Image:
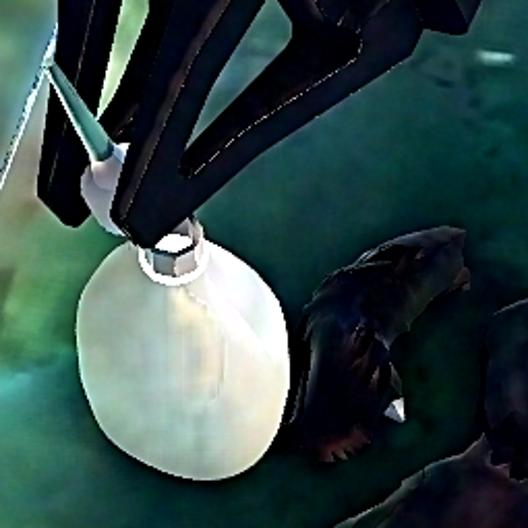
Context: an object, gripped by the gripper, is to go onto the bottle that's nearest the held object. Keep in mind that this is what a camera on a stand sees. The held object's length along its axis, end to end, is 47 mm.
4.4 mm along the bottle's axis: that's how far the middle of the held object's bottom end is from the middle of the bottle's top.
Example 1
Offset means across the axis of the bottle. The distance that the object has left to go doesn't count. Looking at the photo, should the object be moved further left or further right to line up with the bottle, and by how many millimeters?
Further right, 7.0 mm

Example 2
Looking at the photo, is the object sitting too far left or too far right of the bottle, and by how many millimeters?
Too far left, 7.0 mm

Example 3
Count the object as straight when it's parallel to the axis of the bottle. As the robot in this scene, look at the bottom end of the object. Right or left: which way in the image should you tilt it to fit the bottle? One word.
left

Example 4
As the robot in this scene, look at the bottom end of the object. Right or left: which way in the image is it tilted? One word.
right

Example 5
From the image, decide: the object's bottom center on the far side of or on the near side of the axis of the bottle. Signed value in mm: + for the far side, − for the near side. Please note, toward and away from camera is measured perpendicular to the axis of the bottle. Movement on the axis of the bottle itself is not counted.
5.1

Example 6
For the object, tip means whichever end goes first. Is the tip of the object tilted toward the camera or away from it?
toward

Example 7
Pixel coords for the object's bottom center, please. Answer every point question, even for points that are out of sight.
[134, 202]

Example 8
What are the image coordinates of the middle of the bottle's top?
[172, 232]

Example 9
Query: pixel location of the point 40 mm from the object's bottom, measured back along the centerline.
[61, 84]

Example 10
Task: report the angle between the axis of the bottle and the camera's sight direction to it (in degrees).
33.7°

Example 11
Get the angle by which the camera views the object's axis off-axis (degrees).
39.9°

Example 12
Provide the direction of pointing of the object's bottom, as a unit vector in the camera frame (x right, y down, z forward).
[0.34, 0.52, 0.78]

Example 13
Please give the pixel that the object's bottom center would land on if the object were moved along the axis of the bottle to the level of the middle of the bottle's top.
[135, 215]

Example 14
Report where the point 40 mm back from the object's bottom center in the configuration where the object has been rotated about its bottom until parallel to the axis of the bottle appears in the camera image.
[120, 79]
